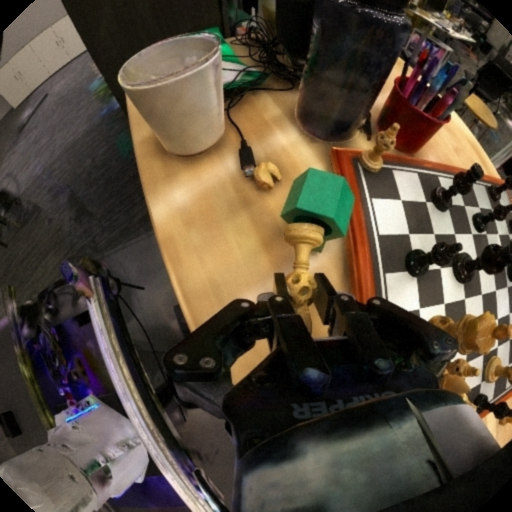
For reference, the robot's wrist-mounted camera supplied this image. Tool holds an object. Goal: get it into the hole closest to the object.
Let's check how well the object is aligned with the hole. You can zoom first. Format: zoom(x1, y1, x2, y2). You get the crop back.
zoom(210, 160, 390, 340)
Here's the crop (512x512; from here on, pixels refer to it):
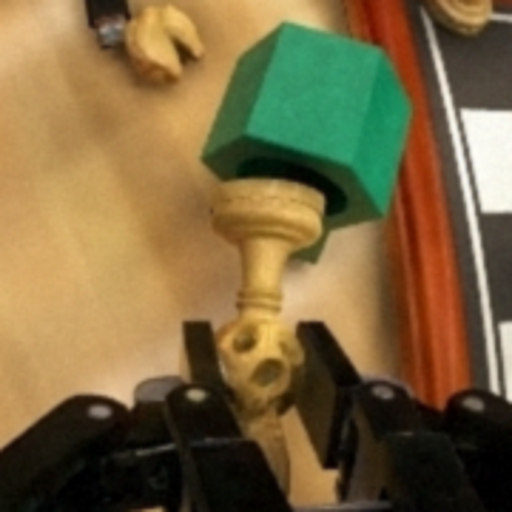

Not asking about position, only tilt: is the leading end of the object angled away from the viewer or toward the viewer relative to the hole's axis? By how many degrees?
2.3° toward

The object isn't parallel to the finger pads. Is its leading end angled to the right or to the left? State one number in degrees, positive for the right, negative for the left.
5.5

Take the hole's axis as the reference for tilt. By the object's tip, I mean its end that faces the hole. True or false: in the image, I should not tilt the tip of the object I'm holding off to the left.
True

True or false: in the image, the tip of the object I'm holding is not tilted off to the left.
False

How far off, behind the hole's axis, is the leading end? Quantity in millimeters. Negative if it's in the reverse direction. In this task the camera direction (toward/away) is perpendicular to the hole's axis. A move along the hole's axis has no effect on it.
0.3

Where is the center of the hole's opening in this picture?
(291, 188)

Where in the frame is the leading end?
(266, 199)

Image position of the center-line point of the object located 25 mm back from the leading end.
(261, 292)

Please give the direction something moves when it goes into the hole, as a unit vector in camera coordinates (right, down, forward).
[0.36, -0.91, 0.20]

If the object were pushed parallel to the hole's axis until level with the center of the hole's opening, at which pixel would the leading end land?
(272, 182)

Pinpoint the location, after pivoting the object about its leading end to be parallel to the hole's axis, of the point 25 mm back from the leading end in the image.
(236, 285)
